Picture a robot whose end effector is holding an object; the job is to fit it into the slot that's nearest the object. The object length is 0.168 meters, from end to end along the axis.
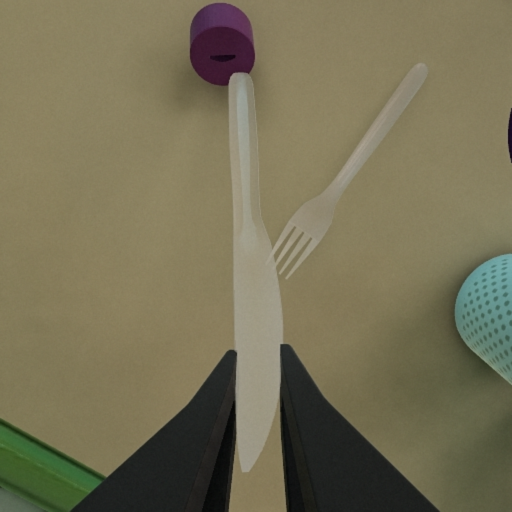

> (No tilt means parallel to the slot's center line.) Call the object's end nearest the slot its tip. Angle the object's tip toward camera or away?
toward

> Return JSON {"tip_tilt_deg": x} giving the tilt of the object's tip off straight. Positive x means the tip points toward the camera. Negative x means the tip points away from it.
{"tip_tilt_deg": -4.3}

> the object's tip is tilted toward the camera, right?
no

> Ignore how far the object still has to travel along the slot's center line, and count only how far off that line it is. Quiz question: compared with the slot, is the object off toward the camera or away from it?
Away from it

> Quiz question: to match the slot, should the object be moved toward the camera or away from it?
Toward it

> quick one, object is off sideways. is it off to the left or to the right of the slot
to the right

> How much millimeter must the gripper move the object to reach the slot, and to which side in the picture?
8.0 mm to the left
